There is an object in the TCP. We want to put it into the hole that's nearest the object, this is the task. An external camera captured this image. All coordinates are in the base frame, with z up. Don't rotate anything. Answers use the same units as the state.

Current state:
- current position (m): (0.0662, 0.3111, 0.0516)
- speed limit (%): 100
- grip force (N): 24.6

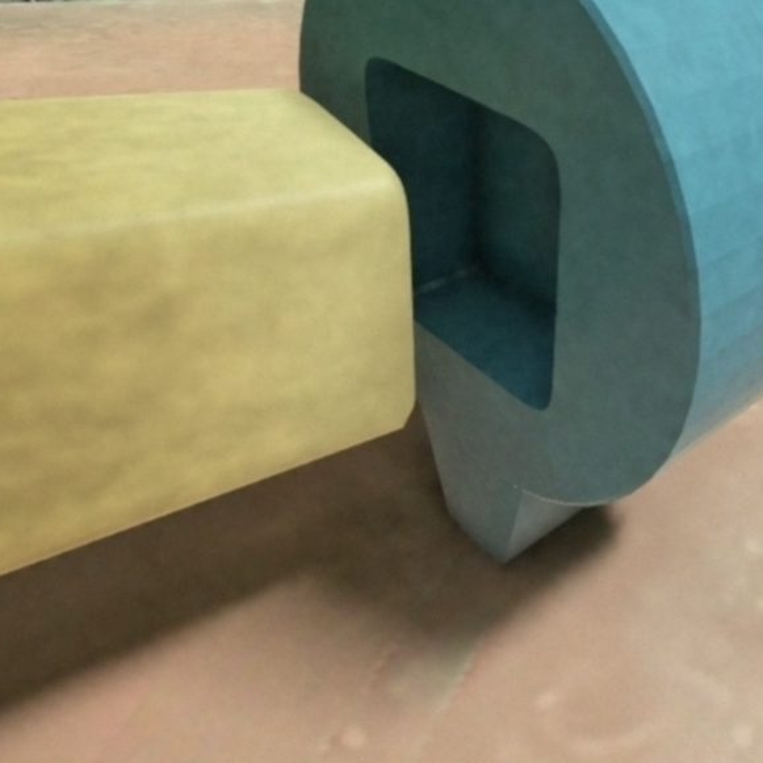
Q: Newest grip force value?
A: 24.6 N
